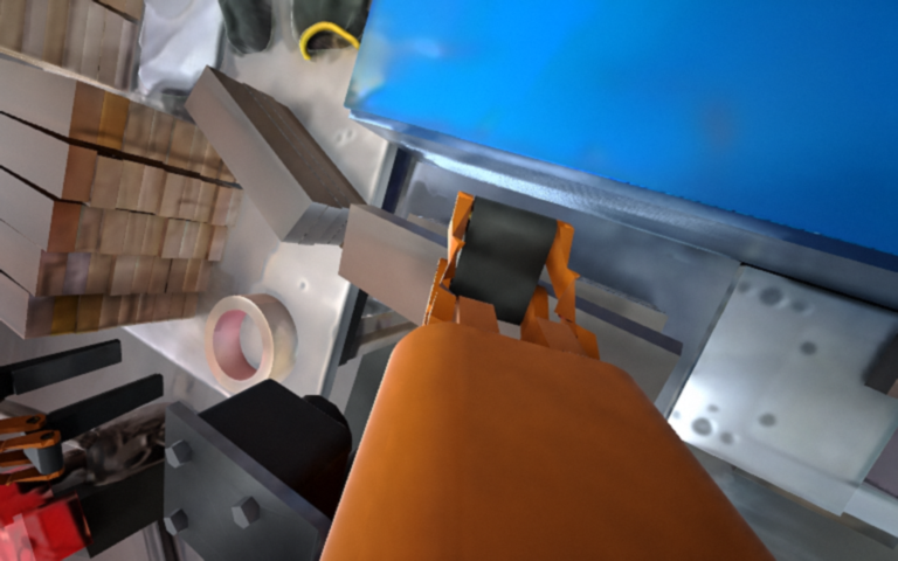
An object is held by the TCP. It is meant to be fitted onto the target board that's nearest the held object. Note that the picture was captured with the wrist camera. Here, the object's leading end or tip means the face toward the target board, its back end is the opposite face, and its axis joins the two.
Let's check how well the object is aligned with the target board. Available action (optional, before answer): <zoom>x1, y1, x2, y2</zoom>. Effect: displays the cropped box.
<zoom>220, 21, 760, 561</zoom>
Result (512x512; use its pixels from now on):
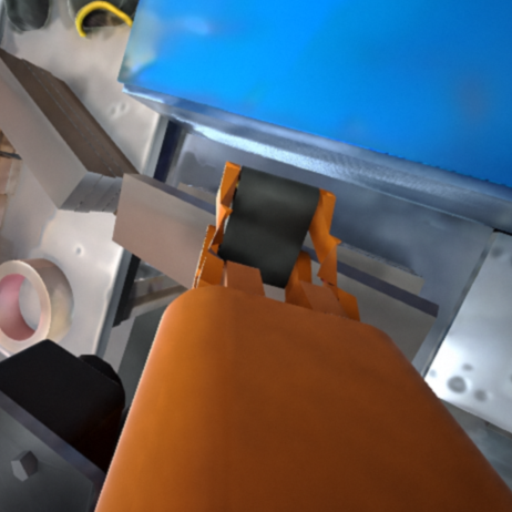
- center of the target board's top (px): [273, 255]
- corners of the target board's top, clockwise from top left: [179, 181], [426, 279], [391, 348], [160, 237]
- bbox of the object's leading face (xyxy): [132, 174, 439, 392]
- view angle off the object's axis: 33°

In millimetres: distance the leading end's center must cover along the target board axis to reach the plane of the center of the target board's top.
Hard to tell from nearly end-on: roughly 45 to 69 mm. A side view would help.
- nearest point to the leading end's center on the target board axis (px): [252, 261]
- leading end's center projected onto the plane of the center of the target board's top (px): [266, 256]

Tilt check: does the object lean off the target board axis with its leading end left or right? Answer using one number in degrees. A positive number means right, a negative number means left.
13

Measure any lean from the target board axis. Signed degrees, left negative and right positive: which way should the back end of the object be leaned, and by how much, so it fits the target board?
+13°

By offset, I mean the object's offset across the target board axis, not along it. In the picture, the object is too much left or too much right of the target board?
Too much left

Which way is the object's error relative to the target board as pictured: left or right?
Left

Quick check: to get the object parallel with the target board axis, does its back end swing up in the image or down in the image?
up

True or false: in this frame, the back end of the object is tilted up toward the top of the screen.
False

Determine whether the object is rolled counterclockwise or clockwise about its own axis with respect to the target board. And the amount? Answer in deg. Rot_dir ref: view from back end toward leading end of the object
0°

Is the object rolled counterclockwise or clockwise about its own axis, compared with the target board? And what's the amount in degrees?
0°
